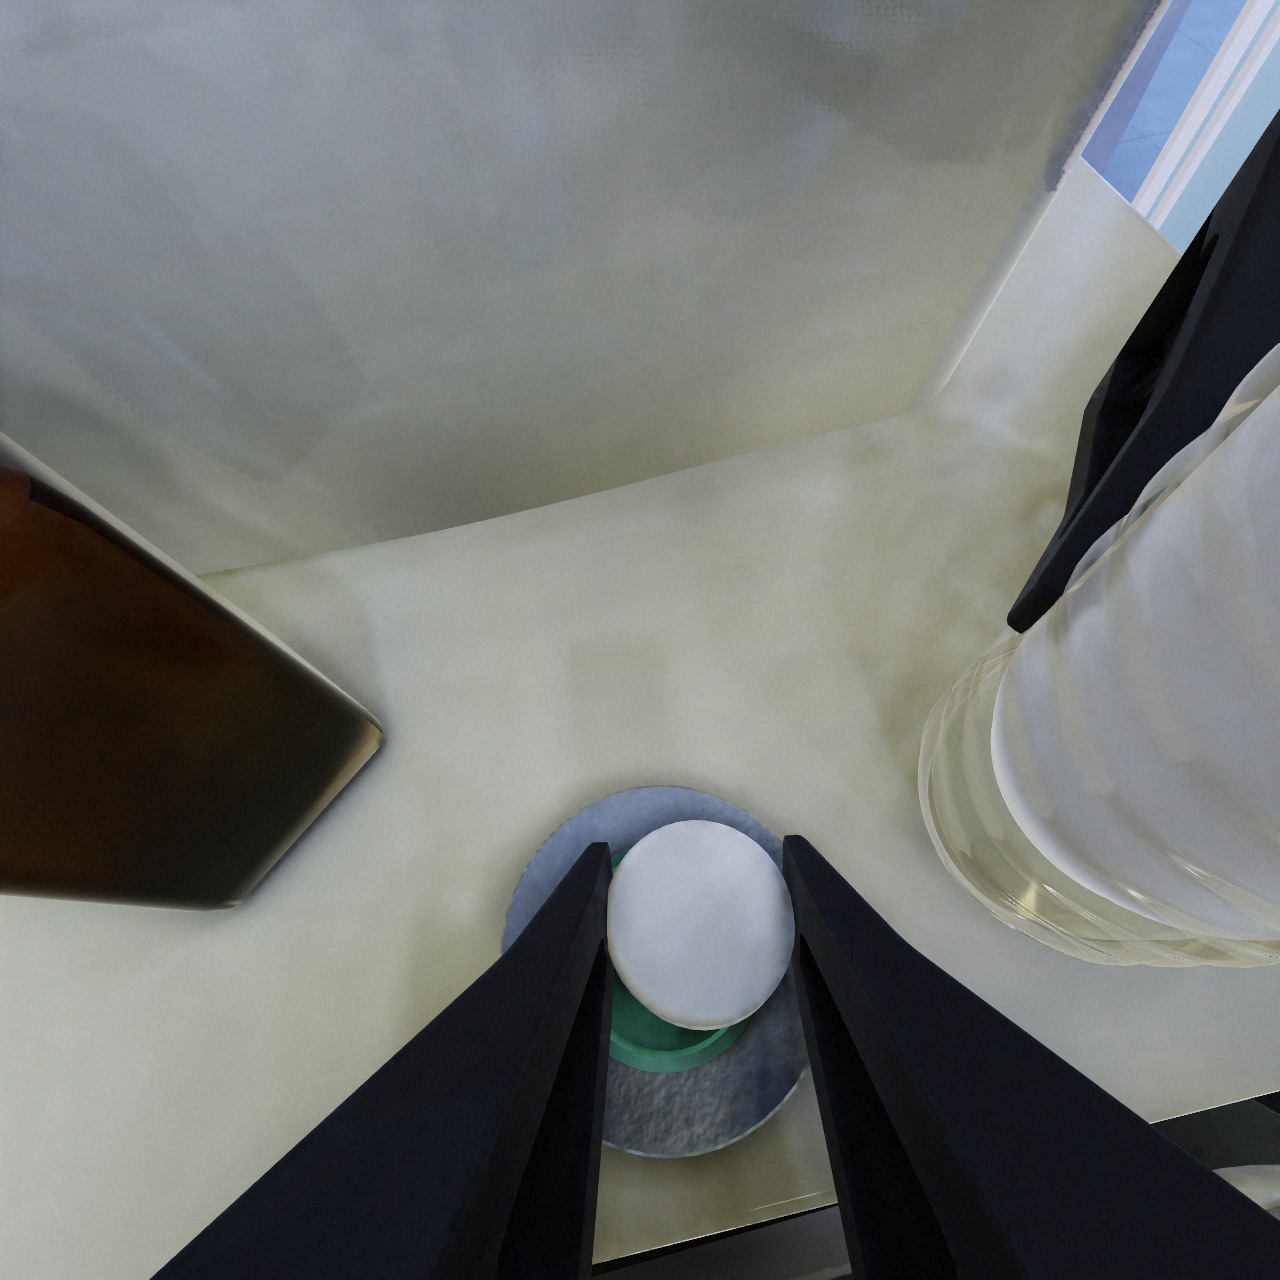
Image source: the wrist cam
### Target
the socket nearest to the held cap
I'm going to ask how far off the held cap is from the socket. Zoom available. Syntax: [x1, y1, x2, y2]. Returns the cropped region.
[470, 670, 940, 1140]
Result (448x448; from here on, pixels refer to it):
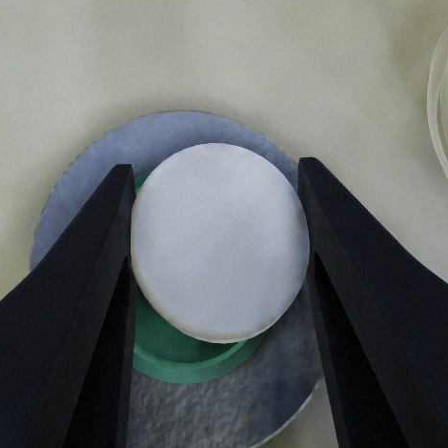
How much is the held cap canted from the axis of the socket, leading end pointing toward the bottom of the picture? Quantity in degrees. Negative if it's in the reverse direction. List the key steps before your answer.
Leading end at (218, 246)
10 mm back along its center line: (217, 237)
If it were straight, that would be at (218, 243)
The difference has a component of 6.7 px toward the top of the picture
At about 6.44 px/mm, that's 6.7 / 6.44 = 1.0 mm
Its back end leans asin(1.0 / 10) = 6° that way, so its leading end points toward the bottom of the picture
Answer: 6
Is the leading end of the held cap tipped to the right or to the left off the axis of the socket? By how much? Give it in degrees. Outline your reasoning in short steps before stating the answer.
Leading end at (218, 246)
10 mm back along its center line: (217, 237)
If it were straight, that would be at (218, 243)
The difference has a component of 0.3 px to the left
At about 5.89 px/mm, that's 0.3 / 5.89 = 0.1 mm
Its back end leans asin(0.1 / 10) = 1° that way, so its leading end points to the right
Answer: 1 degree right
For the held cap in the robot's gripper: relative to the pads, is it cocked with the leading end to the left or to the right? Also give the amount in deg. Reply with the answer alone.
0 degrees
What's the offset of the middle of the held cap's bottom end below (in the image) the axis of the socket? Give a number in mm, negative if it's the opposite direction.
-3.3
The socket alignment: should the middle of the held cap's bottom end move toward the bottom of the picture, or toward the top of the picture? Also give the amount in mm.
3.3 mm down
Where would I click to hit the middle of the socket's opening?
(182, 266)
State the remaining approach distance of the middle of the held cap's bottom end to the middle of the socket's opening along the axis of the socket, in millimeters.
Hard to tell when looking along the axis: probably 0 to 7 mm. A look from the side would help.
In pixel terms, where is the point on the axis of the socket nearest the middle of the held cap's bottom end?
(180, 266)
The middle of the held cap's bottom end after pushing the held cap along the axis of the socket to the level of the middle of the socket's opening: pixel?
(218, 246)
